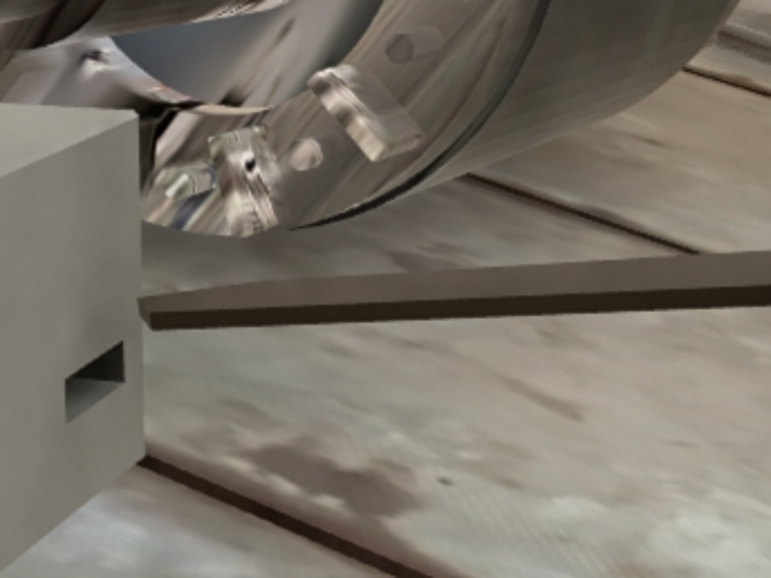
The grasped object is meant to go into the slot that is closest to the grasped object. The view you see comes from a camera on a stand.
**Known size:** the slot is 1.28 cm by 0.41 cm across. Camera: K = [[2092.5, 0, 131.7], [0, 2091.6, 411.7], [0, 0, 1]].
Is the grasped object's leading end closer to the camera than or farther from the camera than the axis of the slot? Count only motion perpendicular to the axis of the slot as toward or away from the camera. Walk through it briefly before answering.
Leading end at (134,308), slot at (95,381)
Gap along the axis ≈ 4.2 mm
Pushed straight in, it lands at (89,304)
Its miss has a component of 13.7 px closer to the camera
Scale that way ≈ 4.58 px/mm
Offset = 13.7 / 4.58 = 3.0 mm
Answer: Closer

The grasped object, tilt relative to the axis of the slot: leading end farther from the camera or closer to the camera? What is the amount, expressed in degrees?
Farther, 5°

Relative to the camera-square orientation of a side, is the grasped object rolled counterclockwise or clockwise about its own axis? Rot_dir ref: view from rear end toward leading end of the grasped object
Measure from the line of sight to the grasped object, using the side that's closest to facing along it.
Counterclockwise

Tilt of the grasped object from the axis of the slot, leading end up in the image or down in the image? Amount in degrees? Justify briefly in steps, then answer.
Leading end at (134,308)
50 mm back along its center line: (728,278)
If it were straight, that would be at (732,365)
The difference has a component of 83.8 px up in the image
At about 13.19 px/mm, that's 83.8 / 13.19 = 6.4 mm
Its rear end leans asin(6.4 / 50) = 7° that way, so its leading end points down in the image
Answer: Down, 7°
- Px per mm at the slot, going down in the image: 11.4
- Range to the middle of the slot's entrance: 18.4 cm
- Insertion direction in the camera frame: [-0.92, -0.11, 0.38]
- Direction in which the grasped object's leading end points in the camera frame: [-0.89, 0.02, 0.45]
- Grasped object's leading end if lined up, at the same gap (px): (139,386)
